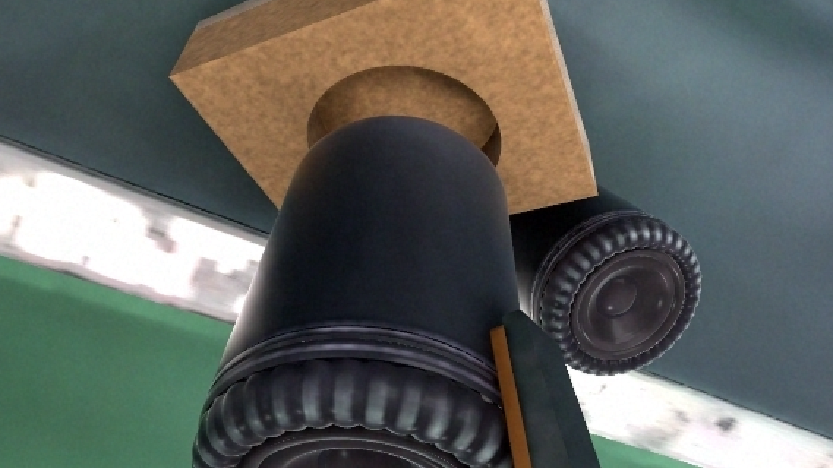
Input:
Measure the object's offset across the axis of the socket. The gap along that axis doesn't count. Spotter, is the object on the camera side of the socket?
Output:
Yes
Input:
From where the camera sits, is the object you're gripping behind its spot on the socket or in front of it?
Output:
In front
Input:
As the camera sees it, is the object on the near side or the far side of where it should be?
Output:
the near side
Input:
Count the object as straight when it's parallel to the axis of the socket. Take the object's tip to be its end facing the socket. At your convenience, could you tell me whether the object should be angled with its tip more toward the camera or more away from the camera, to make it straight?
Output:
Toward
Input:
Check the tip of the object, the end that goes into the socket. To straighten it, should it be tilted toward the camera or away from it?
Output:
Toward the camera
